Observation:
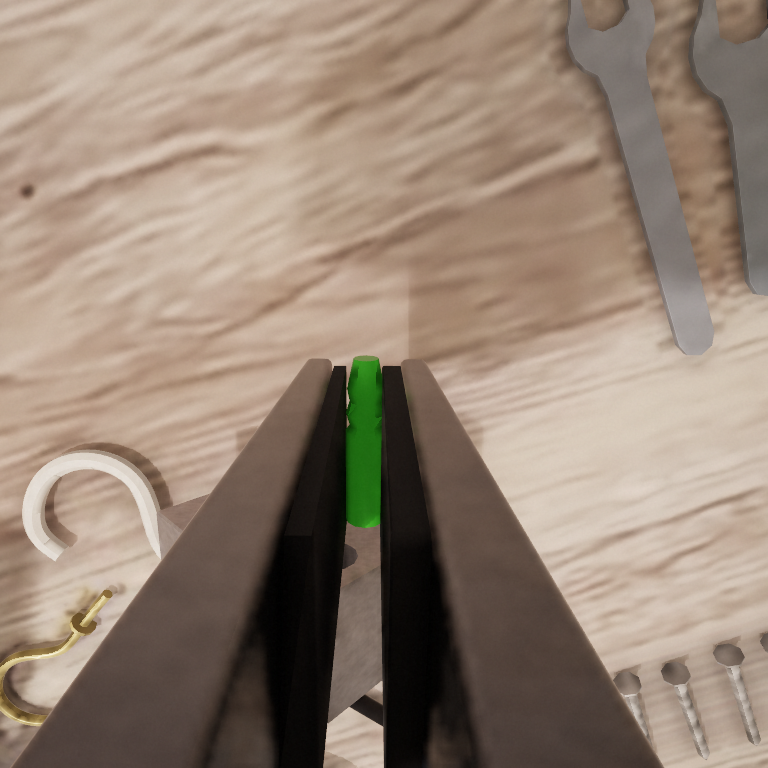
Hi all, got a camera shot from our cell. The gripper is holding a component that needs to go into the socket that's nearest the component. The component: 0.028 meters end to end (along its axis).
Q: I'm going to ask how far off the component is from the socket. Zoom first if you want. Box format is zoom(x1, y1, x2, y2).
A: zoom(210, 340, 570, 700)
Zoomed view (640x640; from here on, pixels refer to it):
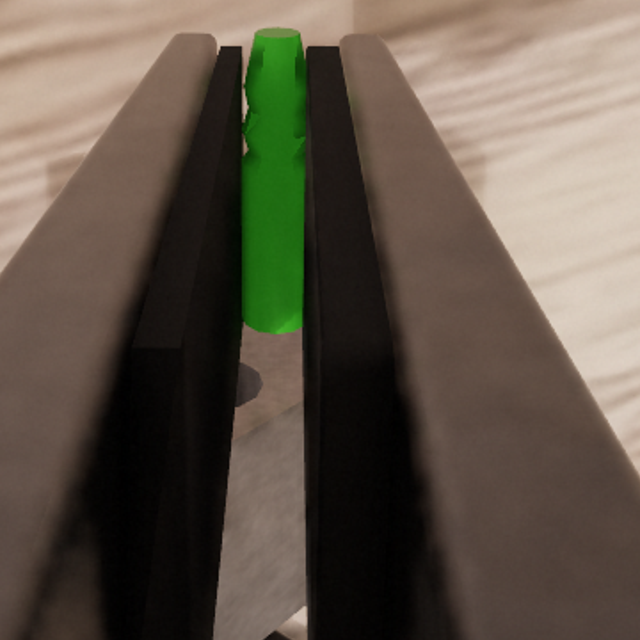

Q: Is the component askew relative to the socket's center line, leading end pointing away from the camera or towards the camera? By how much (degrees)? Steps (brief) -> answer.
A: Leading end at (275, 315)
20 mm back along its center line: (276, 118)
If it were straight, that would be at (278, 117)
The difference has a component of 1.4 px towards the camera
At about 3.36 px/mm, that's 1.4 / 3.36 = 0.4 mm
Its rear end leans asin(0.4 / 20) = 1° that way, so its leading end points away from the camera
Answer: 1° away

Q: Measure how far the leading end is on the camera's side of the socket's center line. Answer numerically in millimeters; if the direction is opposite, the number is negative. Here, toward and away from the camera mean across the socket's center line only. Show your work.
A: Leading end at (275, 315), socket at (219, 383)
Gap along the axis ≈ 11.5 mm
Pushed straight in, it lands at (274, 420)
Its miss has a component of 37.2 px towards the camera
Scale that way ≈ 5.74 px/mm
Offset = 37.2 / 5.74 = 6.5 mm
Answer: 6.5

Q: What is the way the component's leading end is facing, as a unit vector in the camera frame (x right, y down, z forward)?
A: [-0.01, 0.96, 0.28]

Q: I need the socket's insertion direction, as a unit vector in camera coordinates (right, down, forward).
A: [-0.02, 0.96, 0.26]

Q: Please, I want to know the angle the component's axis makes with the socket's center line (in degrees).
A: 1
